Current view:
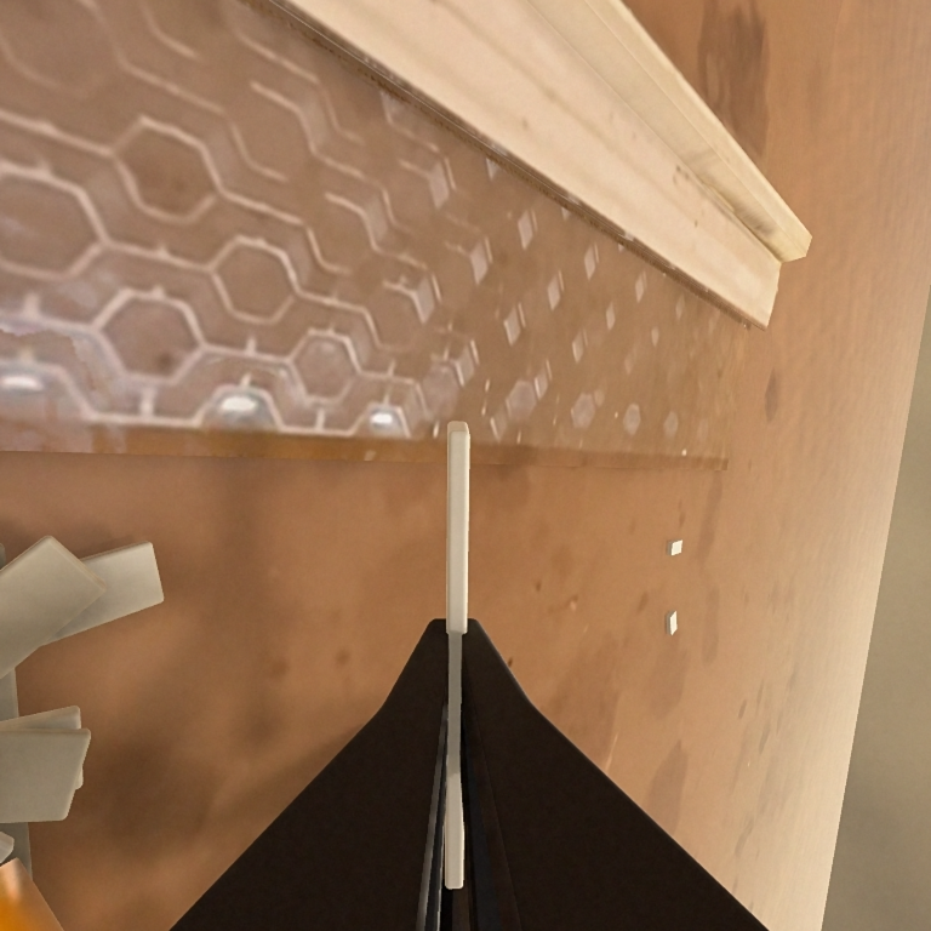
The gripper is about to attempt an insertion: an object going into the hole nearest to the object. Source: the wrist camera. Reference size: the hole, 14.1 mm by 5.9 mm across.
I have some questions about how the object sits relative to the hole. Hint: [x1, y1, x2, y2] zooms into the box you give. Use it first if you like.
[350, 581, 700, 931]
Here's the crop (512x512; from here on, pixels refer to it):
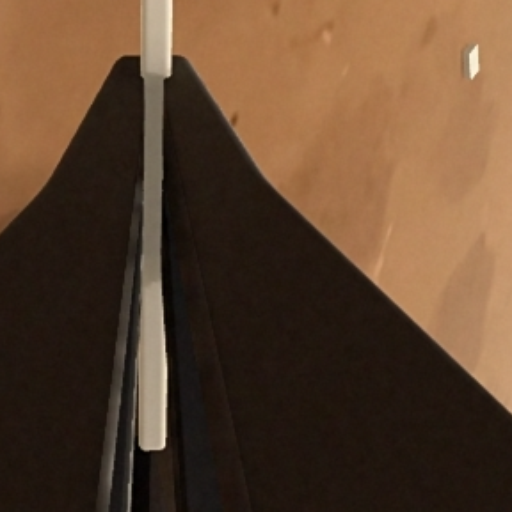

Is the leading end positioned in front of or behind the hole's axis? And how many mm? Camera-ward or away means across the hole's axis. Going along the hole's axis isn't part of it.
behind, 2.9 mm

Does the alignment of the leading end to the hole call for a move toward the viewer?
yes
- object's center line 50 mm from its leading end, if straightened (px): (159, 60)

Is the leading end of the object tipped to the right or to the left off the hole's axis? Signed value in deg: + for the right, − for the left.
0.5
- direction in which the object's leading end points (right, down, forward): [-0.01, 0.98, 0.22]
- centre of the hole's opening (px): (138, 482)

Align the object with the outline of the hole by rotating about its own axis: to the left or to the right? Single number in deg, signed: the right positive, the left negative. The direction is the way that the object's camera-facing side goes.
10.3
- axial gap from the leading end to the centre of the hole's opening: 7.6 mm
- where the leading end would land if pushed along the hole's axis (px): (150, 463)
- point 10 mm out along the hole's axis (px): (139, 416)
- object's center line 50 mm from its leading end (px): (155, 69)
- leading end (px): (151, 413)

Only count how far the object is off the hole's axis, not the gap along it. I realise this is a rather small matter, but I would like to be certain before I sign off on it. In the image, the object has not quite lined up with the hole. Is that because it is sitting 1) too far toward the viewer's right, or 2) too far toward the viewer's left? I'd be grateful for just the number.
1

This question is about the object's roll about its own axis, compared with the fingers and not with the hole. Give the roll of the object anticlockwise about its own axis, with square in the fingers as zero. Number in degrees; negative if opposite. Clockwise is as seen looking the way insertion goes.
0.1
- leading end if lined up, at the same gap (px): (139, 432)
